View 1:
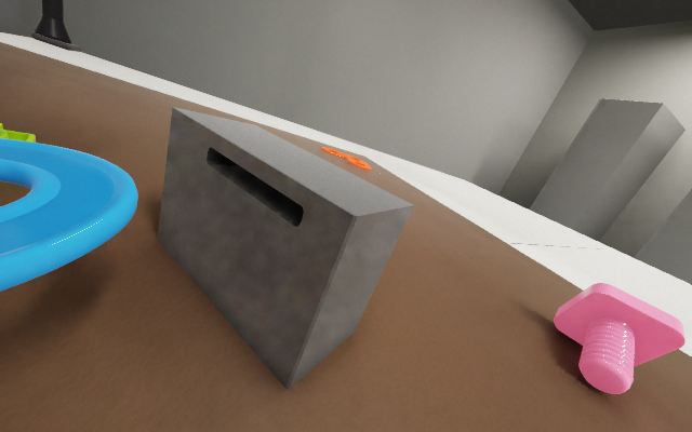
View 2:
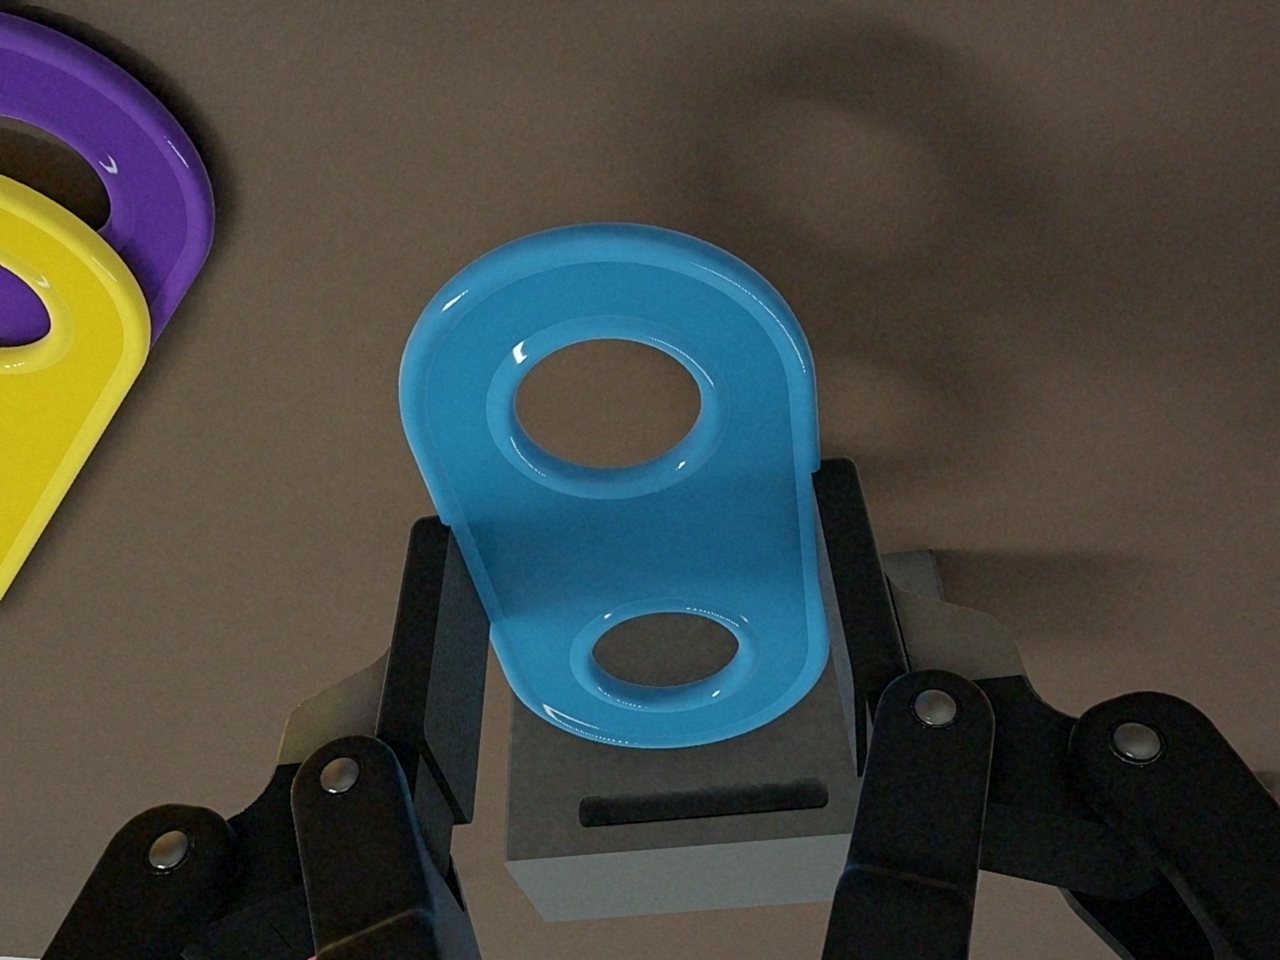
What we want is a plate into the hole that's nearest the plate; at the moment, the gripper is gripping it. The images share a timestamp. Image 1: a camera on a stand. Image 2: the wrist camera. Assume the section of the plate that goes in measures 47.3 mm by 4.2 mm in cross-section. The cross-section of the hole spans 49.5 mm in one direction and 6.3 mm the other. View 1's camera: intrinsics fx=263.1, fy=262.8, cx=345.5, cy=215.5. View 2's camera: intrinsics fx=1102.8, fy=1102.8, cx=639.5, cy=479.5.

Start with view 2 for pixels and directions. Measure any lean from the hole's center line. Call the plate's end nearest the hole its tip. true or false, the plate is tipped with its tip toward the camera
true
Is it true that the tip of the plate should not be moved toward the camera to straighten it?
Yes
